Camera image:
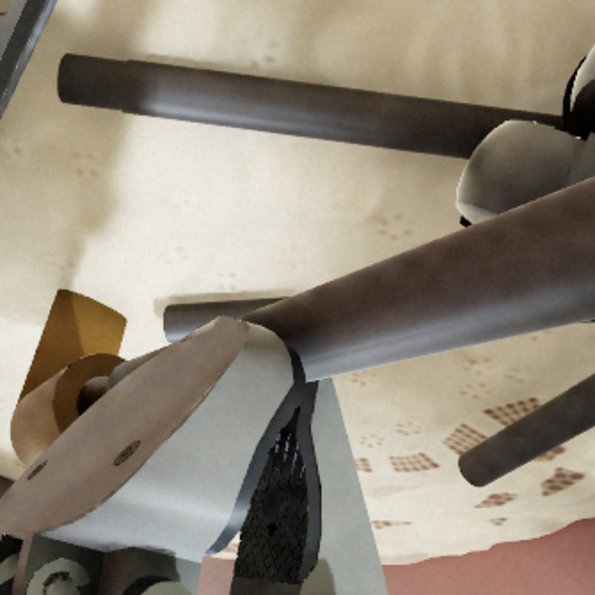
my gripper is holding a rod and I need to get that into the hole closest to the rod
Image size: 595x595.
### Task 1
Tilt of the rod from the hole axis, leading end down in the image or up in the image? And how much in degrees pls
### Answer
3.7 degrees up

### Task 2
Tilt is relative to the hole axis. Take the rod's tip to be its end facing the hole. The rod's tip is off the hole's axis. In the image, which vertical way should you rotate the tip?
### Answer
Down

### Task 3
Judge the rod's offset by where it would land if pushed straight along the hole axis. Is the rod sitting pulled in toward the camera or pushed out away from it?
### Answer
Pulled in toward the camera, 1.6 mm.
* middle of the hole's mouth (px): [105, 405]
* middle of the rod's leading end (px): [133, 389]
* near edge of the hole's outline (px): [79, 417]
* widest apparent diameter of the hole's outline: 59 px
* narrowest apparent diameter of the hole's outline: 55 px
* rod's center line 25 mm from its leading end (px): [179, 375]
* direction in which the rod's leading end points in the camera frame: [-0.47, 0.27, 0.84]
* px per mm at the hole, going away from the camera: 3.6
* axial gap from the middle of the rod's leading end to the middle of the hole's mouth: 24.5 mm
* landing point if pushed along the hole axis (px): [99, 406]
